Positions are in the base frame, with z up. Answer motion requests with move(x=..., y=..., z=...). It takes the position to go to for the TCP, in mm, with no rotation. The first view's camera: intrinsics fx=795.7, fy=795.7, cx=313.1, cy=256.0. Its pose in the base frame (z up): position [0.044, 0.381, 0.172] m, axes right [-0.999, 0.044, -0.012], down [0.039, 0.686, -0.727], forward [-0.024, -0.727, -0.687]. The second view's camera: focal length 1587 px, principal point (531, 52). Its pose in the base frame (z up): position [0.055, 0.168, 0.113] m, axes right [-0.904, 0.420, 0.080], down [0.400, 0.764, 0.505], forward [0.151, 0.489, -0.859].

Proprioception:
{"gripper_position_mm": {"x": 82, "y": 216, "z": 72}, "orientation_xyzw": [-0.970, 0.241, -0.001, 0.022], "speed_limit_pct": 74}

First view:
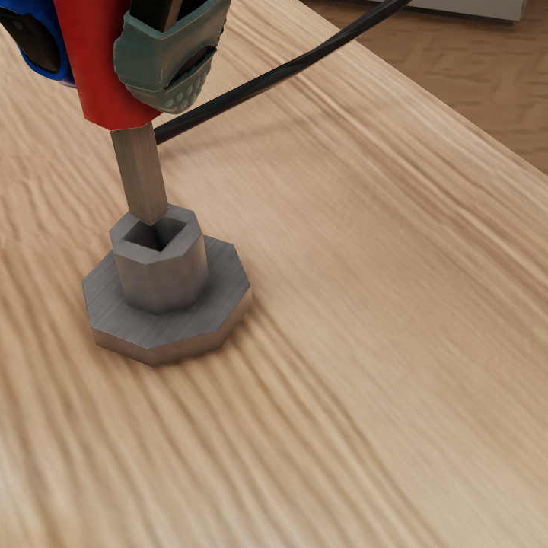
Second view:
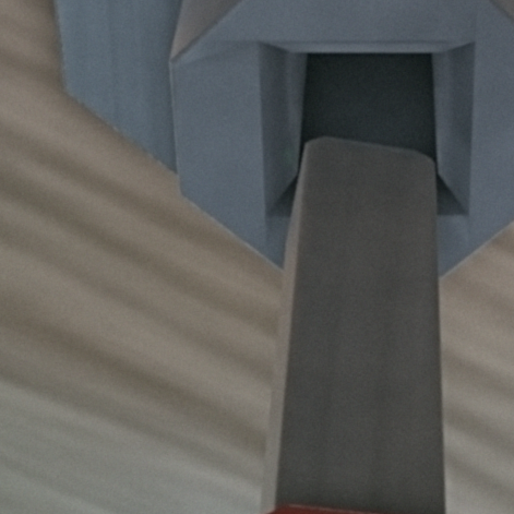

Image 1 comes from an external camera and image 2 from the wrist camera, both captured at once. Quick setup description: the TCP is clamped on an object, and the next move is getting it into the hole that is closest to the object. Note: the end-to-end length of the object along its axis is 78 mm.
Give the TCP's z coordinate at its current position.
72 mm
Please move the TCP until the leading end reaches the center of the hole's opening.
move(x=82, y=216, z=67)
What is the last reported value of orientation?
[-0.970, 0.241, -0.001, 0.022]
